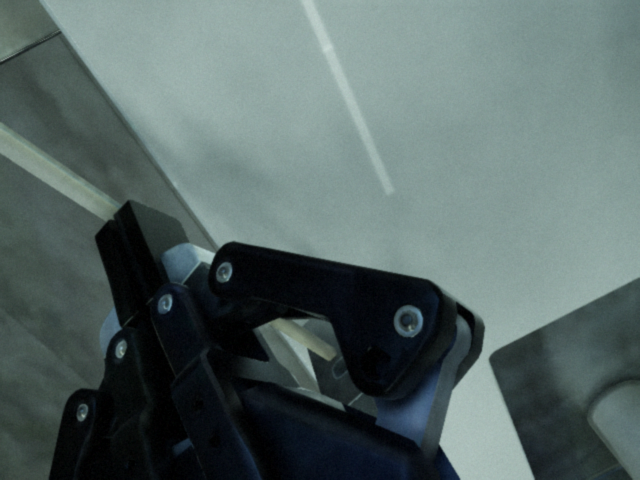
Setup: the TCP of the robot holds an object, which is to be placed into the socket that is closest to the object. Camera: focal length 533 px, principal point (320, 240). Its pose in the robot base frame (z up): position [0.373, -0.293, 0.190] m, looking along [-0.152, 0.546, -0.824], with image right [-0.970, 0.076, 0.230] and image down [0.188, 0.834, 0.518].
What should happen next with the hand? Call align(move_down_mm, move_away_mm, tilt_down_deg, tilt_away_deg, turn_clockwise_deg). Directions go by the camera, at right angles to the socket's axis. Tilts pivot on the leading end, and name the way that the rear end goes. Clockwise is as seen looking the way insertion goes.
align(2.3, -4.9, 3, 1, 0)
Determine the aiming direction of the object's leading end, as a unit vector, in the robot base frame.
[-0.62, 0.79, 0.00]
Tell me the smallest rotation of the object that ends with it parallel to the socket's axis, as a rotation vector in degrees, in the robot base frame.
[0, 0, 3]
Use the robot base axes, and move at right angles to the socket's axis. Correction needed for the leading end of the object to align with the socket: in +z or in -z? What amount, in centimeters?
+z, 0.54 cm
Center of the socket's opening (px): (341, 366)
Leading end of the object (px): (331, 354)
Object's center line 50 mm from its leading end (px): (241, 294)
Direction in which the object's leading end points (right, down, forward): [0.66, 0.54, 0.52]
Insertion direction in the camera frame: [0.70, 0.50, 0.51]
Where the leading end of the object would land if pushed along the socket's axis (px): (337, 358)
